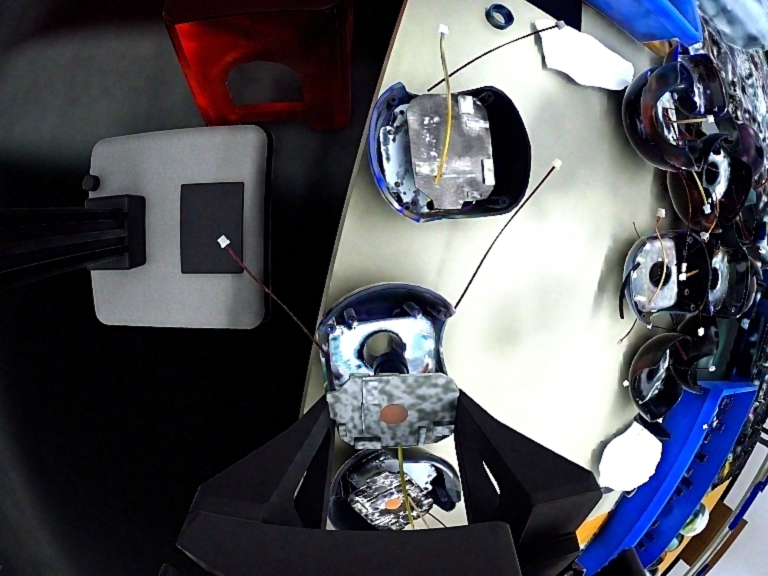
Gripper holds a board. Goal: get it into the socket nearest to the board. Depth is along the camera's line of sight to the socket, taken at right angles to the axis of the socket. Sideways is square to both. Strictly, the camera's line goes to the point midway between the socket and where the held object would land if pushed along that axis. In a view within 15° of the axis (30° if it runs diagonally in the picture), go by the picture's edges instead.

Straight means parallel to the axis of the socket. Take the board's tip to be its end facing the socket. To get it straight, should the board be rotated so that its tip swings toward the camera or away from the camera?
Away from the camera
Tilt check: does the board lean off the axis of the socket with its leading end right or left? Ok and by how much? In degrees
14° right
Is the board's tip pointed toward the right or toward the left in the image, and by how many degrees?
Toward the right, 14°
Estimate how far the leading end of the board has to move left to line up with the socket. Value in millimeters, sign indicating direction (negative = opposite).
-0.1
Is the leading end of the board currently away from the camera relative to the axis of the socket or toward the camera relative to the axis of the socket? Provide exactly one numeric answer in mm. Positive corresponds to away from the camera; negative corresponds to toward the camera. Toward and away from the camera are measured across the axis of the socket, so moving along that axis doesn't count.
-5.6
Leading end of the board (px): (390, 365)
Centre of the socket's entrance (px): (384, 352)
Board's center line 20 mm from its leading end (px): (392, 392)
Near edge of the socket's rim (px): (374, 334)
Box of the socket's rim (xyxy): [363, 332, 405, 371]
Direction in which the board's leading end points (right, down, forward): [-0.02, -0.39, 0.92]
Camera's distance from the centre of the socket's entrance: 18.9 cm
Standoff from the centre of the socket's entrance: 28.3 mm
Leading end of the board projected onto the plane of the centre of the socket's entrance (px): (379, 344)
